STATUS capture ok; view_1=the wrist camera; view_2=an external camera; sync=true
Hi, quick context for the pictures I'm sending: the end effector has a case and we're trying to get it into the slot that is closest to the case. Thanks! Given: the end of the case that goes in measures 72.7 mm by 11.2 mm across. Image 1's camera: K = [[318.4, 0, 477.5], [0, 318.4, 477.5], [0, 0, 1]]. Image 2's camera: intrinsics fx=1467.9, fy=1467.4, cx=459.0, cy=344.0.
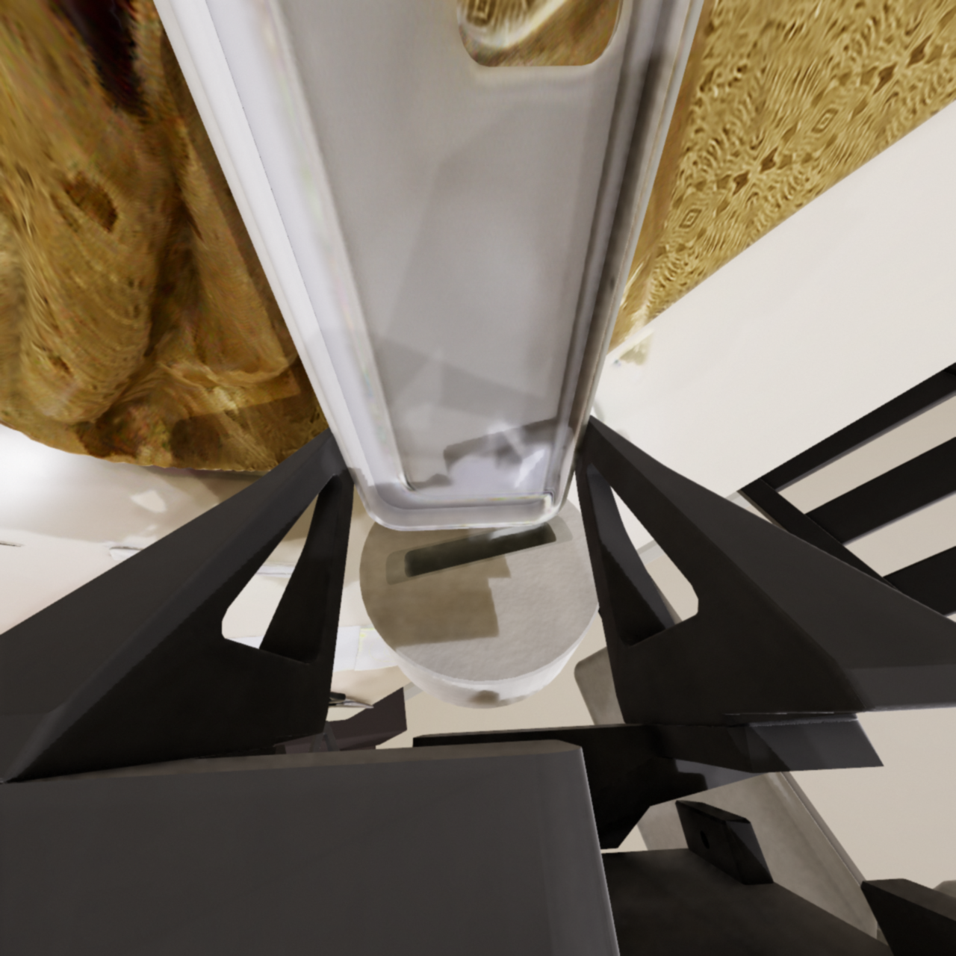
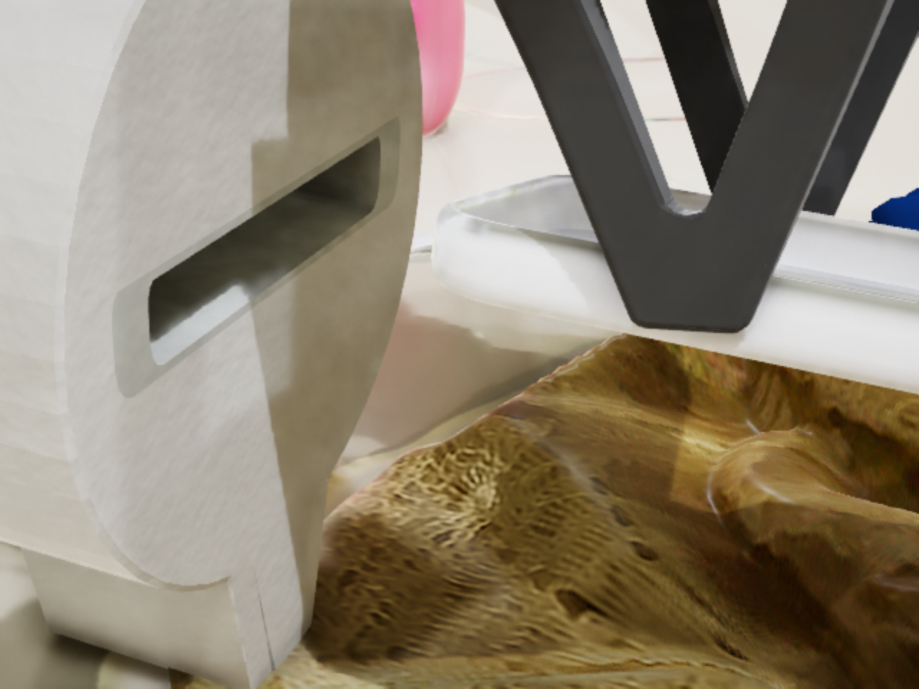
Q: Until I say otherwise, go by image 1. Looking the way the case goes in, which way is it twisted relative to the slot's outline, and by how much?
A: Clockwise, 13°
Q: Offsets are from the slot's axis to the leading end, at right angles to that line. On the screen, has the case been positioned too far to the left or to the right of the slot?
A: It has been positioned too far to the left.
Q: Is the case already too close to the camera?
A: Yes
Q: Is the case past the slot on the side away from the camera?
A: No
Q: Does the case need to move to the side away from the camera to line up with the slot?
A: Yes
